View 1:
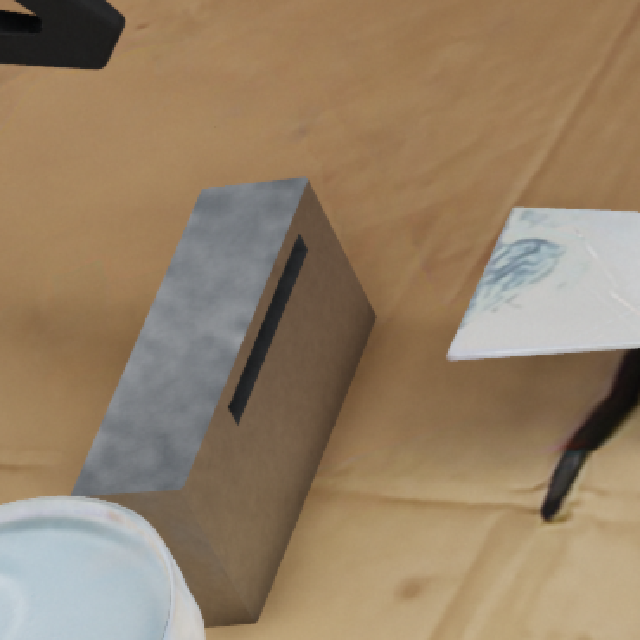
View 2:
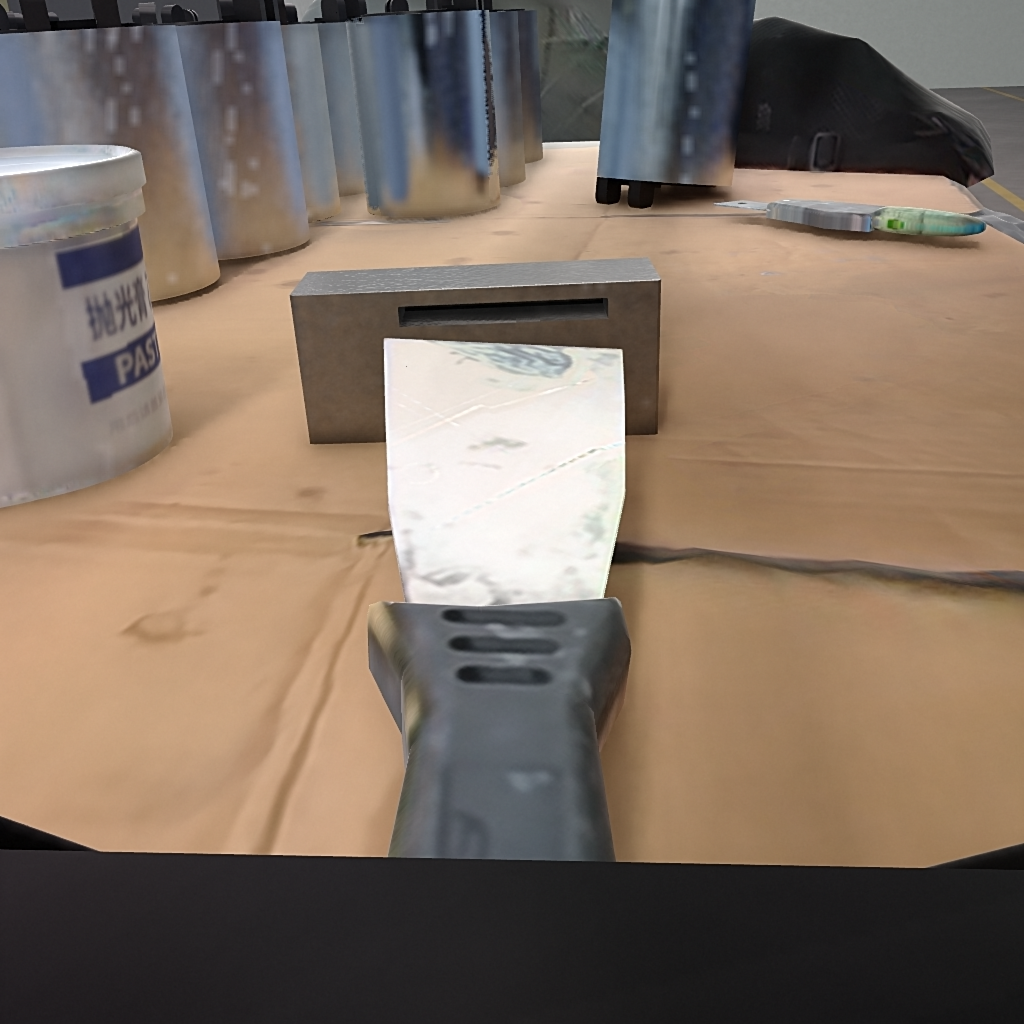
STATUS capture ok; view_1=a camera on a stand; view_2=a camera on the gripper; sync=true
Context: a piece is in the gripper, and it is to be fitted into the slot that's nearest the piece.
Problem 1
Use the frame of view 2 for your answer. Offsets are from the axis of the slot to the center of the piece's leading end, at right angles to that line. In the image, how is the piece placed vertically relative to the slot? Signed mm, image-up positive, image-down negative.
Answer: +6.9 mm
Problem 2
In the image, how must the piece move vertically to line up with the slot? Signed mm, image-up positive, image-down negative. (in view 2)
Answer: -6.9 mm
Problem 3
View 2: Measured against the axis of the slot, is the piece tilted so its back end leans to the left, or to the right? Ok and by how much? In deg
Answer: 0 deg
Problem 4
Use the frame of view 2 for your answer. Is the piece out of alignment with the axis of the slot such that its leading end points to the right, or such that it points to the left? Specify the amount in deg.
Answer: 0 deg
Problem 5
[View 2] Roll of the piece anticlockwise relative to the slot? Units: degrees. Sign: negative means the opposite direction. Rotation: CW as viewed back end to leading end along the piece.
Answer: -5
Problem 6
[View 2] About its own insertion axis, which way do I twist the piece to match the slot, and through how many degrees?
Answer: Counterclockwise, through 5 degrees.
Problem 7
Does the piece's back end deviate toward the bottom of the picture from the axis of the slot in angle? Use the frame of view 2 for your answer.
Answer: Yes
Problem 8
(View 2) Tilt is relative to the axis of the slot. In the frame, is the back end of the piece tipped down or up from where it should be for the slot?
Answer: down
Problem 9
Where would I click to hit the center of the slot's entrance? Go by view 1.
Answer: (268,327)
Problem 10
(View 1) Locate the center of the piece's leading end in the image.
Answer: (480,282)
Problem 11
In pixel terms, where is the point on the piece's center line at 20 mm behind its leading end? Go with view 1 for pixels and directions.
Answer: (570,282)
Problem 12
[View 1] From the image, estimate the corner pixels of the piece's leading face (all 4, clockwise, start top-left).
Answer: (511,206), (512,210), (447,360), (445,356)
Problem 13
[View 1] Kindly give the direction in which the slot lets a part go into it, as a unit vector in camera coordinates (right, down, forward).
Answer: [-0.86, 0.07, 0.50]
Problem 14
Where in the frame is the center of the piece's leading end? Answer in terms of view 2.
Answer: (503,345)
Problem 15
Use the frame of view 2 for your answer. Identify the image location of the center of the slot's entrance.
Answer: (503,312)
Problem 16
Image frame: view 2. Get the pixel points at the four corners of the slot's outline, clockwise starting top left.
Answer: (397,306), (608,297), (608,318), (399,327)
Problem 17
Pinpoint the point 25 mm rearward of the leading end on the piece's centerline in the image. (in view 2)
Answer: (502,397)
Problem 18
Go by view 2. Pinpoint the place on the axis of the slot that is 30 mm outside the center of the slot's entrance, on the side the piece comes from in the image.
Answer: (502,346)
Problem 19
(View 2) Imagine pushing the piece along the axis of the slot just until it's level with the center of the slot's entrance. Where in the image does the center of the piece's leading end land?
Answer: (503,286)
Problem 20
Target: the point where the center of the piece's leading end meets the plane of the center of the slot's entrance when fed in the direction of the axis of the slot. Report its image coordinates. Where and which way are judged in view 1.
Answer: (257,303)
